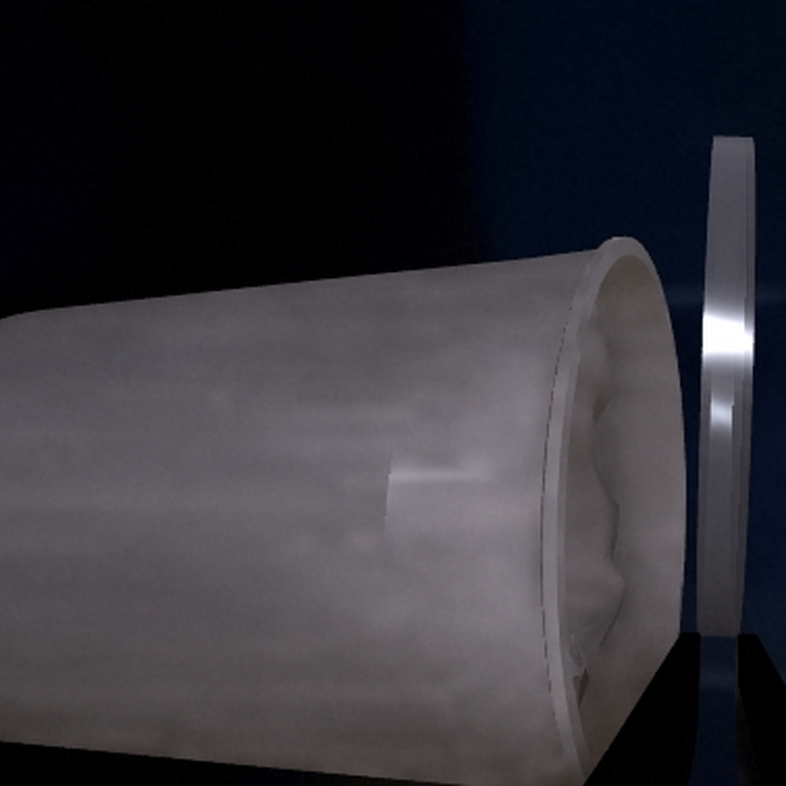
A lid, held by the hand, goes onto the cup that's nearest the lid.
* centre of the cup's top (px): (643, 502)
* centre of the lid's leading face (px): (708, 381)
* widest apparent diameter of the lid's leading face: 499 px
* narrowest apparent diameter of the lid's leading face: 10 px
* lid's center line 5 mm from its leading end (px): (728, 381)
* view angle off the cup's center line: 77.7°
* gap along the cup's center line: 11.5 mm
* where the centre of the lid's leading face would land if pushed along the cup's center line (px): (661, 382)
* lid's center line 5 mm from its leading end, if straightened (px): (728, 380)
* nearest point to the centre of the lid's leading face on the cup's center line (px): (697, 501)

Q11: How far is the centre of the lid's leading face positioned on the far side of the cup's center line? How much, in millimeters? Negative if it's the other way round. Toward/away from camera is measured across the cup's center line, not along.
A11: +20.6

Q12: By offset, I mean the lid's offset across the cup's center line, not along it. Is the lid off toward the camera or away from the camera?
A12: away from the camera

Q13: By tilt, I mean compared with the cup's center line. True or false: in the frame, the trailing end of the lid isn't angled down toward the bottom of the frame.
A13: False

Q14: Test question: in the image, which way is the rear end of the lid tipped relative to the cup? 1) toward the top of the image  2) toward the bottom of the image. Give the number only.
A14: 2

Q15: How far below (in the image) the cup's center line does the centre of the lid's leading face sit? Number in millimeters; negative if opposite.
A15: -26.9

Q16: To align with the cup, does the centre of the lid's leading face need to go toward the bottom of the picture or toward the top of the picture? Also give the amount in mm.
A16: 26.9 mm down

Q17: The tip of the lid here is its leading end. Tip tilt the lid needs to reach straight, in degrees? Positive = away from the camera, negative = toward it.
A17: +6.5°

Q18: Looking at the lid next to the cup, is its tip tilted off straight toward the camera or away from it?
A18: Its tip is tilted off toward the camera.
